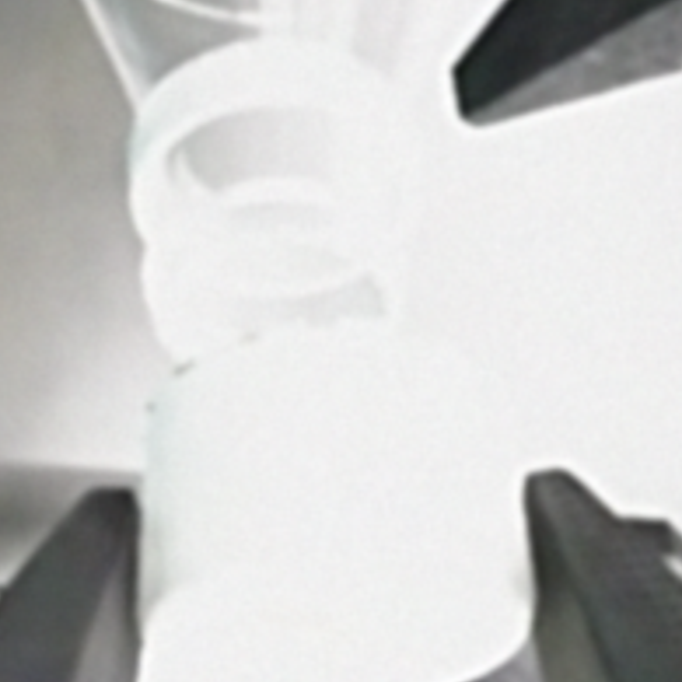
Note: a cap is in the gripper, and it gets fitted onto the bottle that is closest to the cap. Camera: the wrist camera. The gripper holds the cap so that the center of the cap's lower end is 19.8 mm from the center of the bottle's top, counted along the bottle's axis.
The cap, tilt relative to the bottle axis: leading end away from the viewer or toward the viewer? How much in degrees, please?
5 deg toward
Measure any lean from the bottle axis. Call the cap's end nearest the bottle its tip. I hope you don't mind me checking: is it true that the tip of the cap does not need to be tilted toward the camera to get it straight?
Yes
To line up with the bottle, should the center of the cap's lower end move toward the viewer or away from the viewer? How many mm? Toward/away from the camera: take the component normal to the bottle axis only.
9 mm away
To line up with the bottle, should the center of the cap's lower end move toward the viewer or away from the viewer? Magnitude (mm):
9 mm away
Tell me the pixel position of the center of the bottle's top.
(278, 314)
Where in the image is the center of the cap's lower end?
(328, 423)
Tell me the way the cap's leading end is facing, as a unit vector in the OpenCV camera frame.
[-0.05, -0.74, 0.67]
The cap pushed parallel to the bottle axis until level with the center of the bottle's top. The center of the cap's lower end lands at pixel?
(319, 248)
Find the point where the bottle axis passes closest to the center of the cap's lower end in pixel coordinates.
(281, 488)
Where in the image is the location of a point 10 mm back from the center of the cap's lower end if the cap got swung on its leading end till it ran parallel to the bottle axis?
(333, 529)
